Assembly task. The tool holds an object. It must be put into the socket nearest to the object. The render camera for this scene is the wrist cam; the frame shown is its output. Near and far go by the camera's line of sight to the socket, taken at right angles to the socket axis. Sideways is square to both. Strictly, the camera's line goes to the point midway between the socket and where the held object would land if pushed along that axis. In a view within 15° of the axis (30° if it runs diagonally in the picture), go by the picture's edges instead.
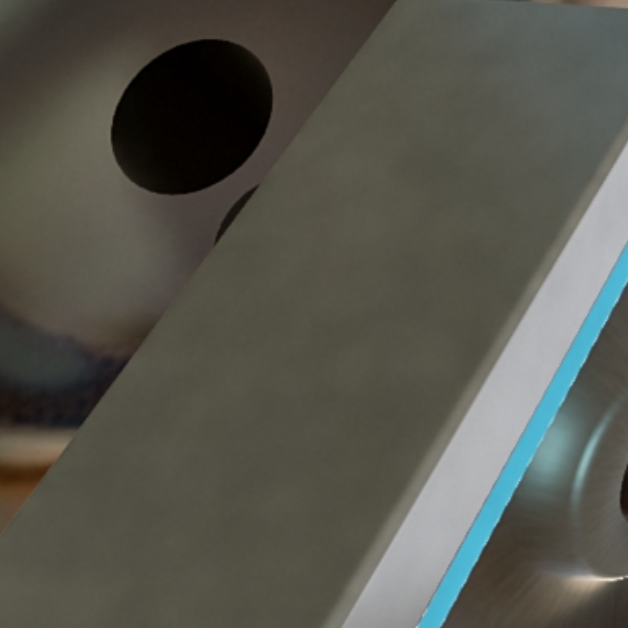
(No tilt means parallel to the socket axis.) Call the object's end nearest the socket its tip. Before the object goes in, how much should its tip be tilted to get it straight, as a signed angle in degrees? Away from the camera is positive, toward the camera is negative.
-3°

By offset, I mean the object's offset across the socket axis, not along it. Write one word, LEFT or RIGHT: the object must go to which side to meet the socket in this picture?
RIGHT

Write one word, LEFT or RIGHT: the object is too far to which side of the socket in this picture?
LEFT

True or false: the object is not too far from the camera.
True

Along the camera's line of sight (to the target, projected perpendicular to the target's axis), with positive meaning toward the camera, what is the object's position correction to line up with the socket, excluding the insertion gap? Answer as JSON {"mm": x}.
{"mm": -1.8}

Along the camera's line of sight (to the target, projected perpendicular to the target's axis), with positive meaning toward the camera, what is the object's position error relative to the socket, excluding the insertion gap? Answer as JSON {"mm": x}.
{"mm": 1.8}

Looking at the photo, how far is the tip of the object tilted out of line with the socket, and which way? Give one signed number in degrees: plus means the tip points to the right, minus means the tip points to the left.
-15°

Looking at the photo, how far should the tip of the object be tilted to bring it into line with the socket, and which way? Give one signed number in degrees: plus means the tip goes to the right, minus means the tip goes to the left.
15°
